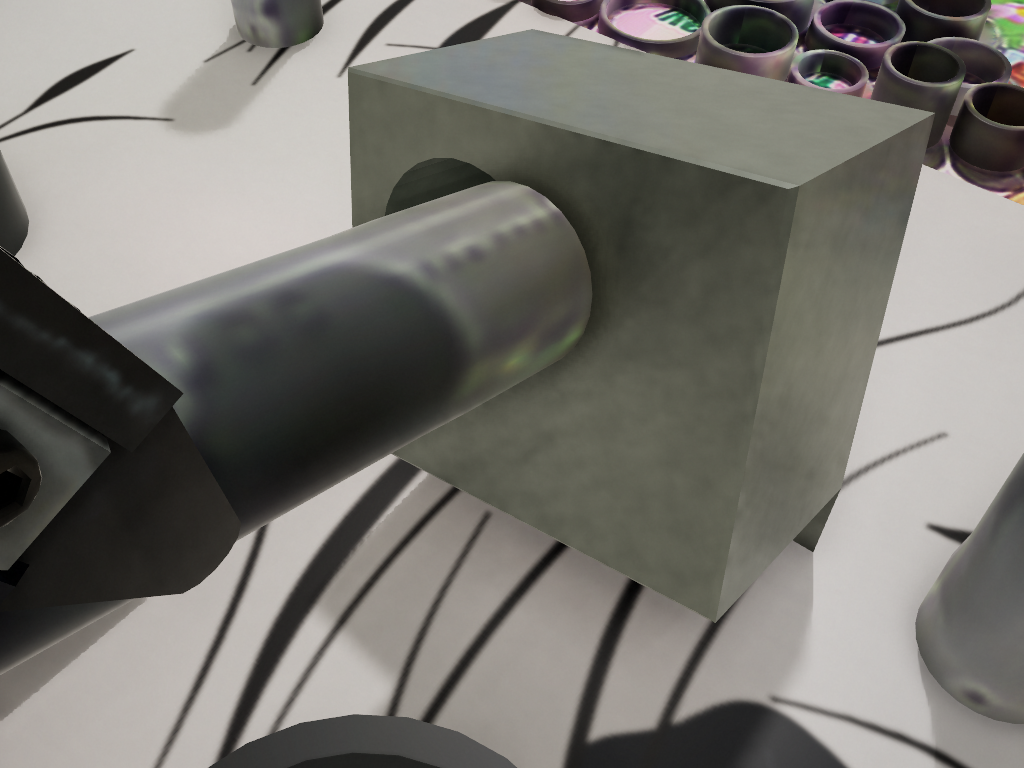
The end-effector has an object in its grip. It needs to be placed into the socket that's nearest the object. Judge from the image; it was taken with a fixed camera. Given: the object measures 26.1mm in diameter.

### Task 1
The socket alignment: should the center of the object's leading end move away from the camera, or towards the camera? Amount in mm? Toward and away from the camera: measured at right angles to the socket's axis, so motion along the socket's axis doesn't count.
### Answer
Away, 12 mm
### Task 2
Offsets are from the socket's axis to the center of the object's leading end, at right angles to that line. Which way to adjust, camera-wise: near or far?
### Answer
Far.
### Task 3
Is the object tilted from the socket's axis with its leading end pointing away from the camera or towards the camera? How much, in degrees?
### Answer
Away, 1°
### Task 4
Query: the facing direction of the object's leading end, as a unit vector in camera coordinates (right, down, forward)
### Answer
[0.61, -0.35, 0.71]
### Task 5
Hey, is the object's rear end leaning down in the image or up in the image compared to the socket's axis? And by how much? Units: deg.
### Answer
Up, 1°
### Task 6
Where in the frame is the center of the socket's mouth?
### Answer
x=459, y=263
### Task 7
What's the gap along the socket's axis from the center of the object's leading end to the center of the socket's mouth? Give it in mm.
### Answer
3 mm
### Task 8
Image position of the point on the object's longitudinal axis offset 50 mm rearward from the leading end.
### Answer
x=217, y=407
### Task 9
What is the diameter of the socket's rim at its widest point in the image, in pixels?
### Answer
212 px
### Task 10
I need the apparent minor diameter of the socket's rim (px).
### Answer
147 px
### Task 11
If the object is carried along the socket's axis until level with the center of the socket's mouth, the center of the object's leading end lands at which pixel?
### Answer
x=525, y=270
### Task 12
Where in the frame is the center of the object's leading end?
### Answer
x=513, y=275
